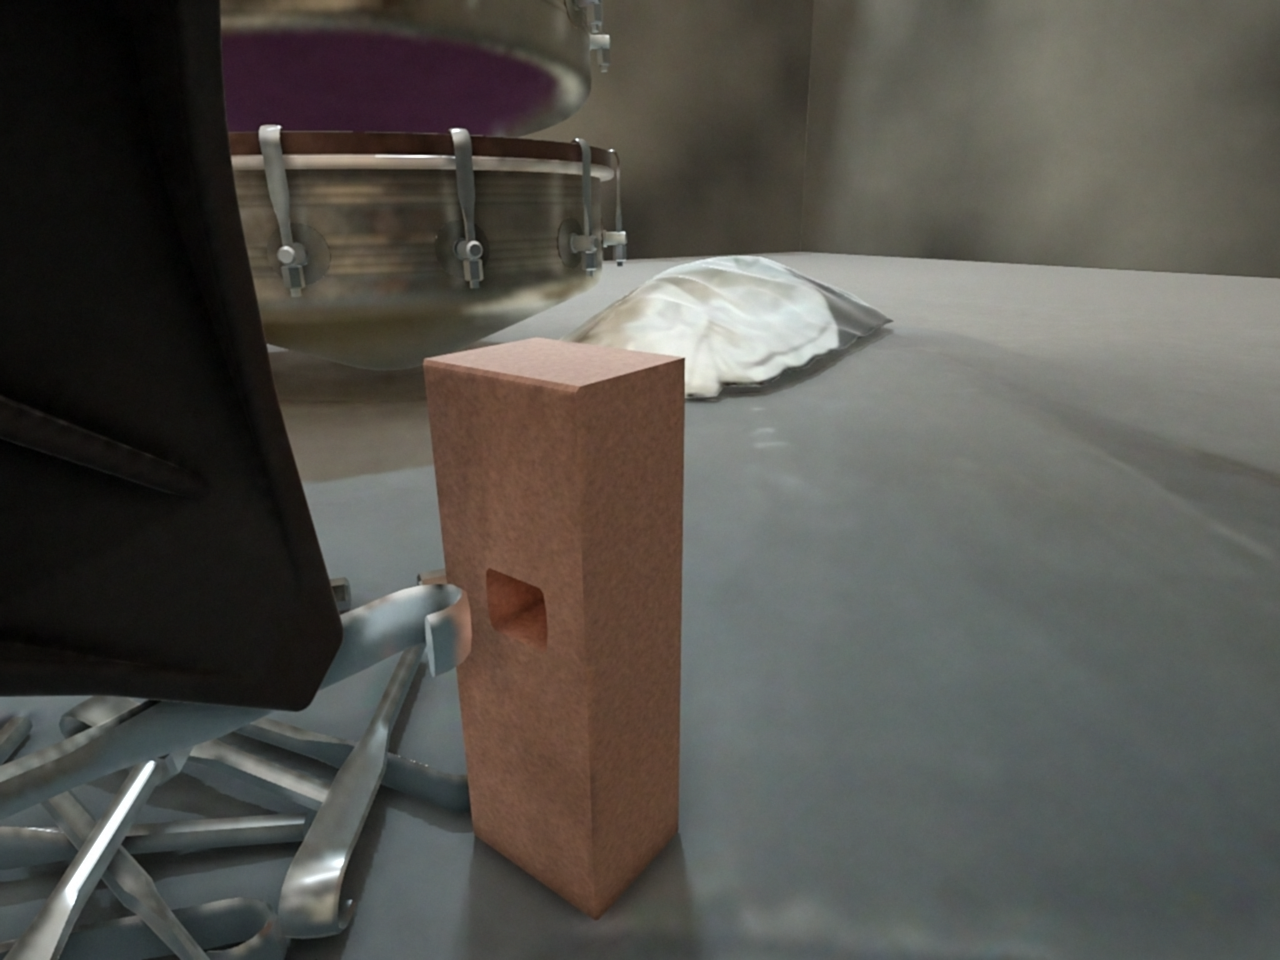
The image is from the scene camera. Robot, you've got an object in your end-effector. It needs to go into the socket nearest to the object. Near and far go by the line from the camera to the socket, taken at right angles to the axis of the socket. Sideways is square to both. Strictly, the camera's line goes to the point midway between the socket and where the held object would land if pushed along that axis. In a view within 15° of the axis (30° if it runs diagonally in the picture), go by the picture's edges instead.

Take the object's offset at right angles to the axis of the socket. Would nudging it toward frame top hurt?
Yes
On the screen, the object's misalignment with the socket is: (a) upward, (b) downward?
(a) upward
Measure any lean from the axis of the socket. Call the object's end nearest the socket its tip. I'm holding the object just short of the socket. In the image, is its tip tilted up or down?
Down
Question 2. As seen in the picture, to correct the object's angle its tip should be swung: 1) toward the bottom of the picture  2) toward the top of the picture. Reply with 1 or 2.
2
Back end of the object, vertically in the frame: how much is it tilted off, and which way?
4°, up
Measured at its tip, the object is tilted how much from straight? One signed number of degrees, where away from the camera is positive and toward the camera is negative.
-2°
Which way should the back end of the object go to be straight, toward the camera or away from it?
Toward the camera, by 2°.
